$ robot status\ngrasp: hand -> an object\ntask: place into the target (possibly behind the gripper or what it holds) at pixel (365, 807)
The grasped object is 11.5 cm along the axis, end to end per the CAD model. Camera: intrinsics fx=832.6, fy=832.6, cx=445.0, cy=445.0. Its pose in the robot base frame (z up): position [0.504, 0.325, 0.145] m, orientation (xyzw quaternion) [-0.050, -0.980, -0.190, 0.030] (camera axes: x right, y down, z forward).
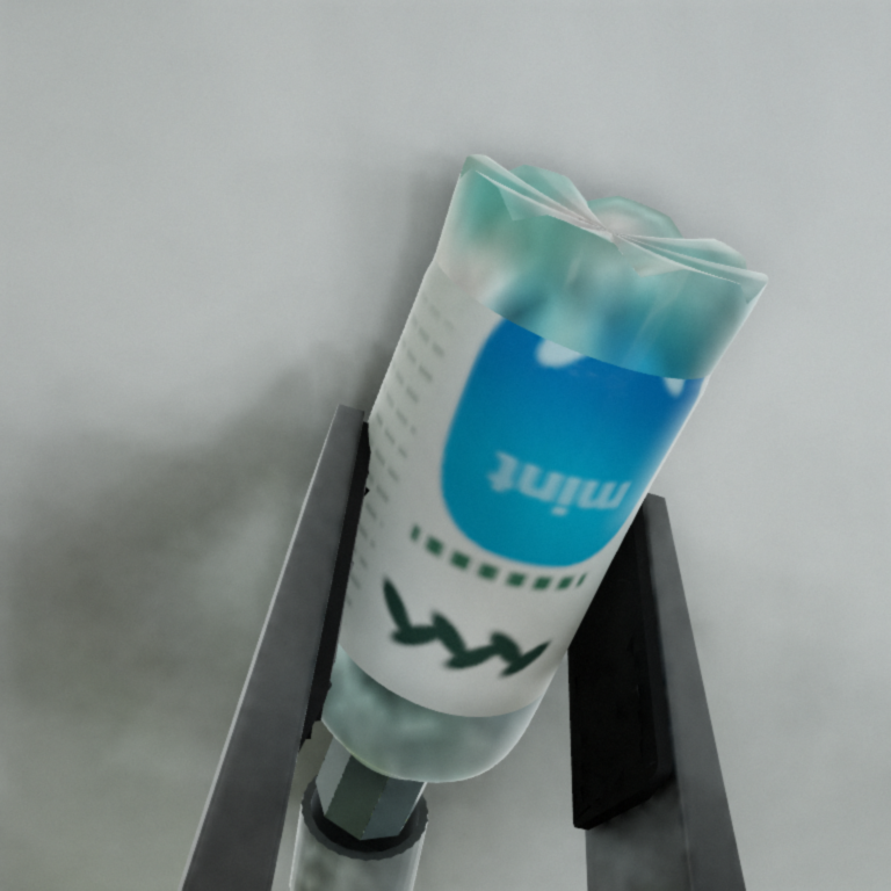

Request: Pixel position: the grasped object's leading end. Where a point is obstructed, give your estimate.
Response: [365, 794]

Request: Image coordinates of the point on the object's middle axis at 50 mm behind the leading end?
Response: [452, 594]

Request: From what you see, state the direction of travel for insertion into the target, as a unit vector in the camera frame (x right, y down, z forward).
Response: [-0.17, 0.91, 0.36]

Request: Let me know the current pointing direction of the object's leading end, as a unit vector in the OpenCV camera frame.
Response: [-0.33, 0.84, 0.44]

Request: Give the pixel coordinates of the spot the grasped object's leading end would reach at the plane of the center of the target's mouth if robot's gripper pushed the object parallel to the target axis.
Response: [361, 814]

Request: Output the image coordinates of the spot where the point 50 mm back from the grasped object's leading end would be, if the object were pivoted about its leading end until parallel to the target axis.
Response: [407, 567]

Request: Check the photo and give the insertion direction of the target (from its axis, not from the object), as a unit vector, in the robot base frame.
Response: [0.26, 0.97, -0.01]

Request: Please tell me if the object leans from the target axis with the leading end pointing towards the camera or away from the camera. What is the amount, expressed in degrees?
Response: Away, 5 degrees

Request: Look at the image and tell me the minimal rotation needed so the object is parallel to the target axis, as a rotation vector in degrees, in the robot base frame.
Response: [6, -2, 9]

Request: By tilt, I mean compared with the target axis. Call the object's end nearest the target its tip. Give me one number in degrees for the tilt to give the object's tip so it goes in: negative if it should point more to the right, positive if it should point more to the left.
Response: -9°

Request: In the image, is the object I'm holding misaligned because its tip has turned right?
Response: No

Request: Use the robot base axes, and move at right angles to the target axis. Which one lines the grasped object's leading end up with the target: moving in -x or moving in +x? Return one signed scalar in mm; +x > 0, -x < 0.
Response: -0.6

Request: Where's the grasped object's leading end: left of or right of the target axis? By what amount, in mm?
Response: Left, 0.4 mm

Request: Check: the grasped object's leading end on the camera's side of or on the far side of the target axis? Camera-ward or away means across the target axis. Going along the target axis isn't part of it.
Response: Camera's side
